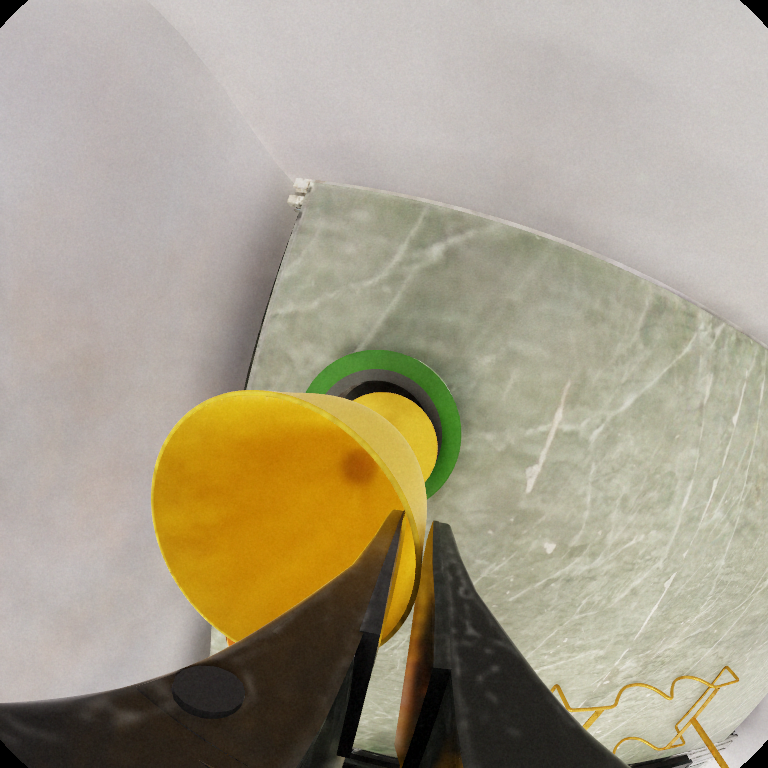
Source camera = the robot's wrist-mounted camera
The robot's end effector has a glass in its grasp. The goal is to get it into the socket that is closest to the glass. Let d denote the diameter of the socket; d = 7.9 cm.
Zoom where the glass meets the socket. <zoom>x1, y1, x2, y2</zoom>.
<zoom>140, 280, 520, 660</zoom>
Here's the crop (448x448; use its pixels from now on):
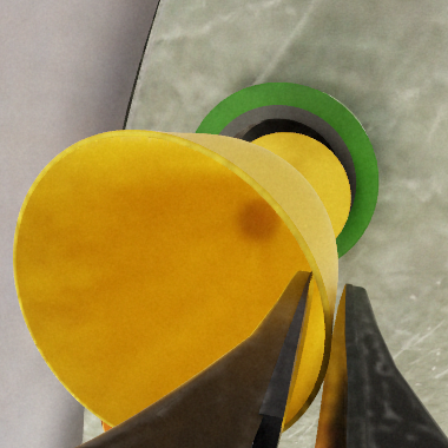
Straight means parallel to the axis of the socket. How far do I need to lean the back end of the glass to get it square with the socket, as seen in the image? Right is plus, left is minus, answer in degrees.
2°
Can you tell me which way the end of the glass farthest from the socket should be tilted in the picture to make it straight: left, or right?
Right
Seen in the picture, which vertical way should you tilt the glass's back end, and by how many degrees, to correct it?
Down, 3°
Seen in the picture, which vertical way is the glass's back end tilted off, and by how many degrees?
Up, 3°
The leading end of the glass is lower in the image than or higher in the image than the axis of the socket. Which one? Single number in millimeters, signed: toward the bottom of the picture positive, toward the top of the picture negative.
6.0
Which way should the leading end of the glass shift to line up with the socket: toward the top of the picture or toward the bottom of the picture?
up
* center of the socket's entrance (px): (277, 182)
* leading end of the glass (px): (285, 196)
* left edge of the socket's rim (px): (216, 180)
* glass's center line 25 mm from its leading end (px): (276, 204)
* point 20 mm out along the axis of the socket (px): (271, 189)
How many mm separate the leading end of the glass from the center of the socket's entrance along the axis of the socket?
Hard to tell when looking along the axis: probably 5 to 33 mm. A side view would help.
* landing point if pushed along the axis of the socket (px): (288, 192)
